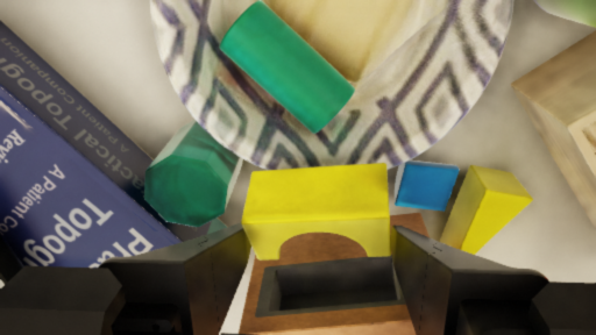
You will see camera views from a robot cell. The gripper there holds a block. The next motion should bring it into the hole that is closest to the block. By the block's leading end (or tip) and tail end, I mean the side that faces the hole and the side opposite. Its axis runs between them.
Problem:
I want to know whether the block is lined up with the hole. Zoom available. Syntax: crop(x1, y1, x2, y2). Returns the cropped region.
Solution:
crop(170, 75, 430, 335)
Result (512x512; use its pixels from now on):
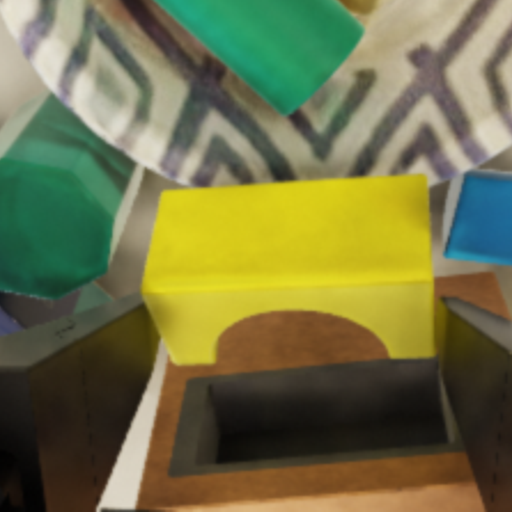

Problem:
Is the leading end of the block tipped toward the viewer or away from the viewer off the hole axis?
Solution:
Away

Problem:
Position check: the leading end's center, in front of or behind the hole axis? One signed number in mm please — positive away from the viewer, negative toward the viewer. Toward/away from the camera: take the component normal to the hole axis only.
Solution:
1

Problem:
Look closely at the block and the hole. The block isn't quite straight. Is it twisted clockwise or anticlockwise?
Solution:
clockwise

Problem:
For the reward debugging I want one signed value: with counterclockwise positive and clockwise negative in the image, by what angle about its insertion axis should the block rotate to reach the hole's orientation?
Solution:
5.3°

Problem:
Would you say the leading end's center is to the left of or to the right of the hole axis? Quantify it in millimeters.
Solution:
0 mm

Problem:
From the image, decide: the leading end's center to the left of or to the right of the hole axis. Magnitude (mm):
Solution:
0 mm

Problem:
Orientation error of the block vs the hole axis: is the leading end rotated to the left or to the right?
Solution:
Right

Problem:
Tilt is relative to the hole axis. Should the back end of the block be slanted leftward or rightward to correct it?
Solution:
It should be slanted rightward.

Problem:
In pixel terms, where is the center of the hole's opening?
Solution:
(322, 410)

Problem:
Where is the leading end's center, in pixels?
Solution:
(304, 309)

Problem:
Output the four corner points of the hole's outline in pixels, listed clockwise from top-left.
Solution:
(206, 383), (438, 360), (457, 443), (194, 466)

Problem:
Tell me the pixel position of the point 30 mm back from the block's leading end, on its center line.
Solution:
(285, 230)

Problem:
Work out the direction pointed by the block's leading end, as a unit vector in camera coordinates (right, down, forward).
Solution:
[0.18, 0.67, 0.72]

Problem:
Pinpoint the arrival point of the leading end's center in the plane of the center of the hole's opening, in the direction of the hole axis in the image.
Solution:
(320, 409)

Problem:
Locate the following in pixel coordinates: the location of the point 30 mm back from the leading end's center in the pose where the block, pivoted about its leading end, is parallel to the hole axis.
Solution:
(286, 198)

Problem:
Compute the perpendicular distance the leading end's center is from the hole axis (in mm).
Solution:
1 mm
